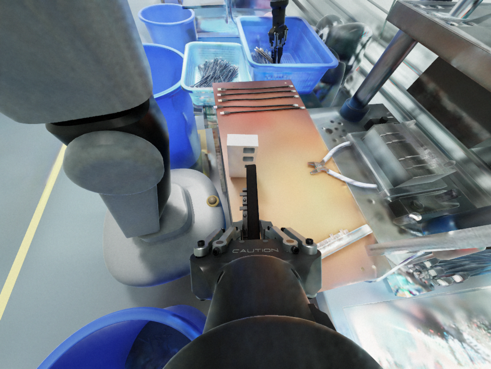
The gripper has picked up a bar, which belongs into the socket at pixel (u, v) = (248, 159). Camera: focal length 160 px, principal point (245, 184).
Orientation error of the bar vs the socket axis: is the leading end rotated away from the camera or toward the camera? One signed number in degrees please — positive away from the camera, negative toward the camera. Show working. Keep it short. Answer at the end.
If it were straight, the bar would be seen about 55° from end-on
It's seen about 52° from end-on
Its back end leans 55 - 52 = 3° toward the camera, so its leading end points away from the camera
Final answer: 3

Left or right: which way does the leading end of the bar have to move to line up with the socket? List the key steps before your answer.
Leading end at (251, 166), socket at (248, 159)
Gap along the axis ≈ 23.1 mm
Pushed straight in, it lands at (250, 155)
Its miss has a component of 2.9 px right
Scale that way ≈ 0.56 px/mm
Offset = 2.9 / 0.56 = 5.2 mm
Final answer: Left
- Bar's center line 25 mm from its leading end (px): (251, 178)
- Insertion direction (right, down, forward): [-0.01, -0.88, 0.47]
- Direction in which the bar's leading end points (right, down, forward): [-0.01, -0.85, 0.52]
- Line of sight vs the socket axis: 53°
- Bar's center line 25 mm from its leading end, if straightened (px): (251, 178)
